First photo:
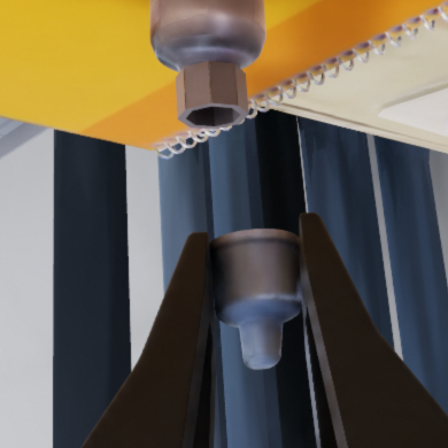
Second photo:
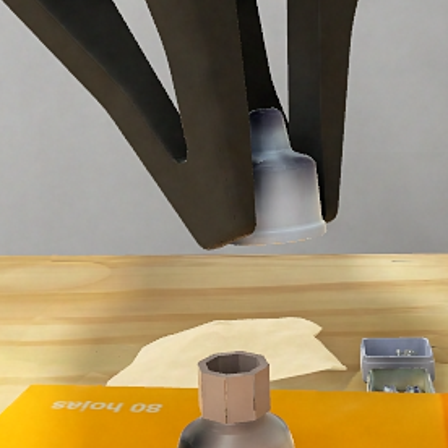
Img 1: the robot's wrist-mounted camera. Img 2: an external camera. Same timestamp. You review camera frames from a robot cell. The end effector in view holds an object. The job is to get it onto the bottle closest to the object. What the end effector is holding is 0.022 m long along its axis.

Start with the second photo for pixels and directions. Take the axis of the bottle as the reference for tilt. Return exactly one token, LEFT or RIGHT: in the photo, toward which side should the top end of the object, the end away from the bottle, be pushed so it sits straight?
RIGHT
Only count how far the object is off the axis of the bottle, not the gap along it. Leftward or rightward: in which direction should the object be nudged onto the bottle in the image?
Leftward
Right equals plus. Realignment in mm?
-8.3 mm
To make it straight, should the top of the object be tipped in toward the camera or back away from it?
It should be tipped 6 degrees in toward the camera.
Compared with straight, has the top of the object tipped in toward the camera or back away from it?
It has tipped 6 degrees back away from the camera.
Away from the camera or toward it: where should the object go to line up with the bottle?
Away from it
